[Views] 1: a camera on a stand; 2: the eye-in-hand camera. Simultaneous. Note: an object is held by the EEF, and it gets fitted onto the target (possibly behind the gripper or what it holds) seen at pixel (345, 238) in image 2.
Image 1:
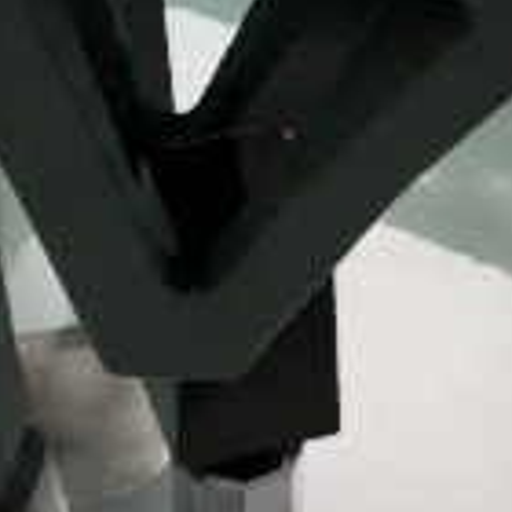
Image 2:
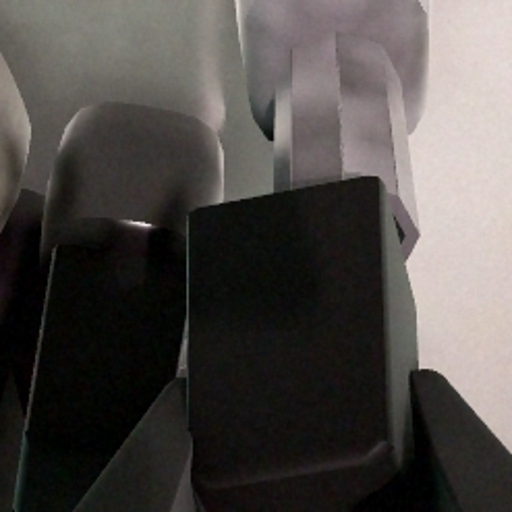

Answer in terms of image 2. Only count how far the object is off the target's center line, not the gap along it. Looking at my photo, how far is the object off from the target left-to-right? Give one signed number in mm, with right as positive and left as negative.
-4.2 mm
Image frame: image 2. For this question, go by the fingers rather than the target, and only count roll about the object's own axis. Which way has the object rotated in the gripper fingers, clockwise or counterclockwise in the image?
Counterclockwise
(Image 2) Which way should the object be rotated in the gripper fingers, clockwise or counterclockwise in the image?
Clockwise
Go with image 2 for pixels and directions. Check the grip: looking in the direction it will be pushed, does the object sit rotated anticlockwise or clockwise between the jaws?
It sits rotated anticlockwise between the jaws.
